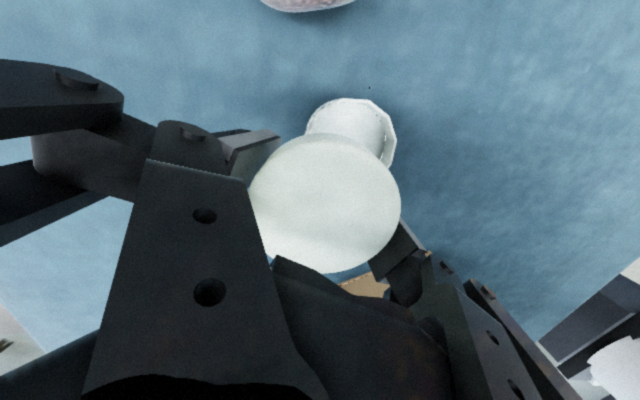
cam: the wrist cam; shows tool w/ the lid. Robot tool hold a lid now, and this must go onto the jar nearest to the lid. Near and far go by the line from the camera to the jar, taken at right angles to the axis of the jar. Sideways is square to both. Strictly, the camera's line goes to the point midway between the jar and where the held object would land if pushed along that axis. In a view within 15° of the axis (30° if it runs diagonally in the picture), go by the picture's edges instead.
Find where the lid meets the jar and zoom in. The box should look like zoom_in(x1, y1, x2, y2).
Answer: zoom_in(200, 20, 490, 310)
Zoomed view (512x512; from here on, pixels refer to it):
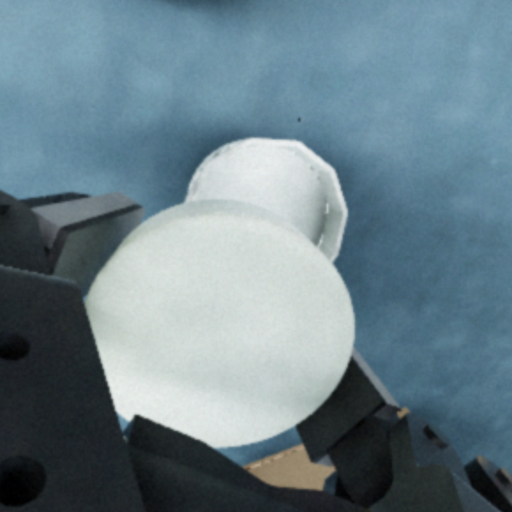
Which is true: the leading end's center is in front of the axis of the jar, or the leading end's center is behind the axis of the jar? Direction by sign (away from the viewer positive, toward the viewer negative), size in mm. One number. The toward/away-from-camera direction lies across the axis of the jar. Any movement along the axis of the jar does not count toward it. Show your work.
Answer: Leading end at (215, 316), jar at (264, 230)
Gap along the axis ≈ 33.9 mm
Pushed straight on, it lands at (211, 269)
Its miss has a component of 16.9 px away from the viewer
Scale that way ≈ 3.02 px/mm
Offset = 16.9 / 3.02 = 5.6 mm
Answer: 5.6
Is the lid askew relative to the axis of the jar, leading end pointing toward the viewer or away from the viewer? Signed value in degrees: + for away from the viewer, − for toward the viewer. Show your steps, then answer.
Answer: Leading end at (215, 316)
10 mm back along its center line: (217, 338)
If it were straight, that would be at (217, 337)
The difference has a component of 0.4 px away from the viewer
At about 4.11 px/mm, that's 0.4 / 4.11 = 0.1 mm
Its tail end leans asin(0.1 / 10) = 1° that way, so its leading end points toward the viewer
Answer: -1
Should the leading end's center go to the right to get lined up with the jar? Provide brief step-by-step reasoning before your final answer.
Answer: Leading end at (215, 316), jar at (264, 230)
Gap along the axis ≈ 33.9 mm
Pushed straight on, it lands at (211, 269)
Its miss has a component of 63.1 px to the left
Scale that way ≈ 3.15 px/mm
Offset = 63.1 / 3.15 = 20.0 mm
Answer: Yes
